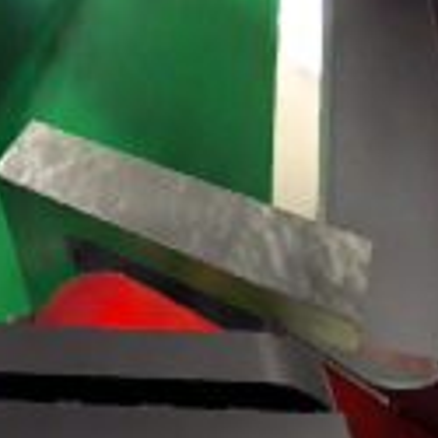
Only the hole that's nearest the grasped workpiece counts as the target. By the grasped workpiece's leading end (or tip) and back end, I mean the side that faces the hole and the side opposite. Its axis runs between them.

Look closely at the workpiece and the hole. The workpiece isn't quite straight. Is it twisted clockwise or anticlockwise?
clockwise
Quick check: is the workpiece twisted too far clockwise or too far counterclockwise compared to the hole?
clockwise
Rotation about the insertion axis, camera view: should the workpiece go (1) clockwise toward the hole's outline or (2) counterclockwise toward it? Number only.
2
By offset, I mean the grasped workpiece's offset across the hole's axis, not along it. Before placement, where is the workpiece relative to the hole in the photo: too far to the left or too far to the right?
It's too far to the right.
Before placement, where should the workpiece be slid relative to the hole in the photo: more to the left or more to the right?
It should be slid more to the left.
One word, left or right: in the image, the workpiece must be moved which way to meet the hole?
left
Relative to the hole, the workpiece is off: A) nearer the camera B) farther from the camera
A
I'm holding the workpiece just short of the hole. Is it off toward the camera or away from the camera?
It's off toward the camera.
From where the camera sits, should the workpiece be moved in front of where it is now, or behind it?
behind
